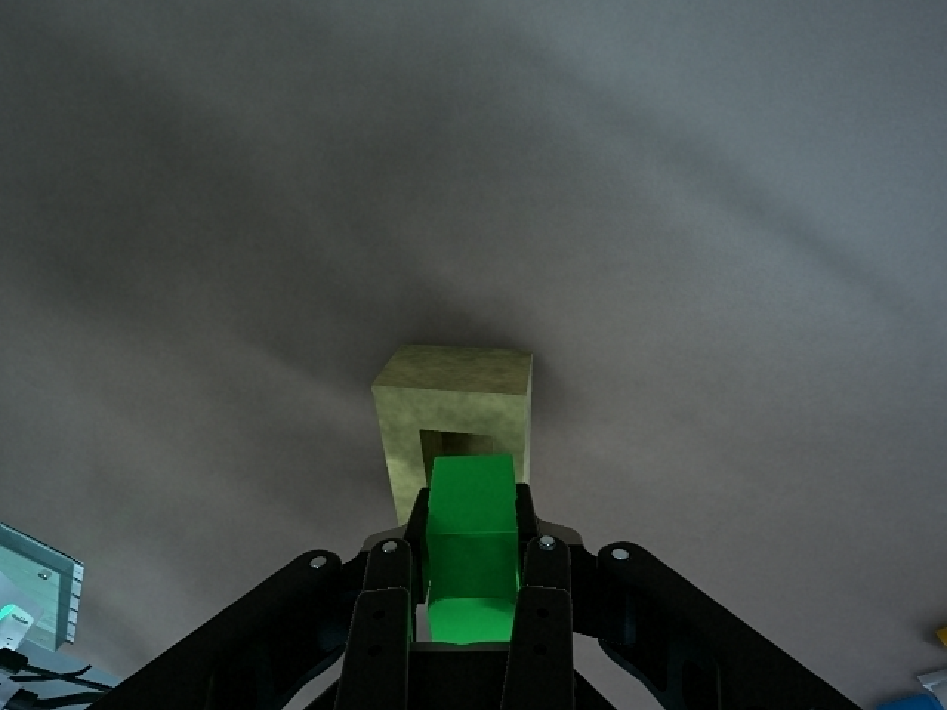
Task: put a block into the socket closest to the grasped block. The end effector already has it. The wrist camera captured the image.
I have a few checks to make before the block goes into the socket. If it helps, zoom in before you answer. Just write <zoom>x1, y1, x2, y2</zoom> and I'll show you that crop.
<zoom>280, 330, 640, 690</zoom>
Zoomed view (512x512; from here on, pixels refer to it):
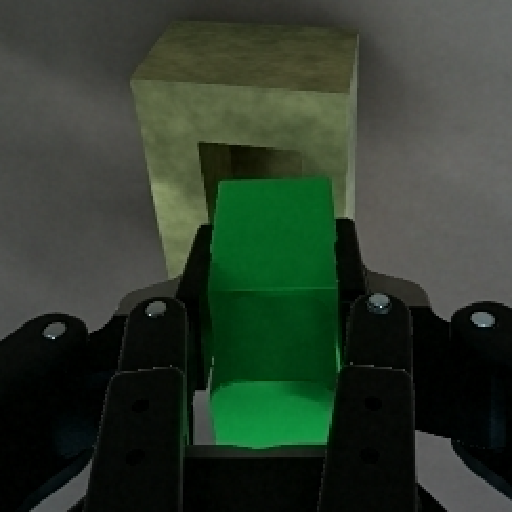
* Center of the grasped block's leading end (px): [280, 257]
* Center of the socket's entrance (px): [255, 223]
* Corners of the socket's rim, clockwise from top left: [197, 141], [301, 150], [306, 294], [217, 282]
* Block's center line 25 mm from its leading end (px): [279, 332]
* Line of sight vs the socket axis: 48°
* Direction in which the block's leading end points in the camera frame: [0.01, -0.47, 0.88]
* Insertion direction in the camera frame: [0.19, -0.48, 0.86]
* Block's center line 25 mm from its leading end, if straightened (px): [263, 331]
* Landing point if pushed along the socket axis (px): [286, 227]

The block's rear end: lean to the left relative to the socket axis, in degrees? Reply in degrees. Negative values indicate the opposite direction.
-10

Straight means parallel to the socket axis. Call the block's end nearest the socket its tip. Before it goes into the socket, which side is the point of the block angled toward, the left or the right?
It's angled toward the left.

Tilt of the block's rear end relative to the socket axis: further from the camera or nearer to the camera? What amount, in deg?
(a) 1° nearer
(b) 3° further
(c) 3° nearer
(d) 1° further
c

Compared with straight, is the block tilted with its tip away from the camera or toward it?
It's tilted with its tip away from the camera.

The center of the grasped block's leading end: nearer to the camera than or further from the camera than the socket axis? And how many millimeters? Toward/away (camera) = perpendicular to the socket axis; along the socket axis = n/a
2.0 mm nearer

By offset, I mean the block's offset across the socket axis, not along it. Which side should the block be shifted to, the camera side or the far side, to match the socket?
The far side, 2.0 mm.
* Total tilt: 10°
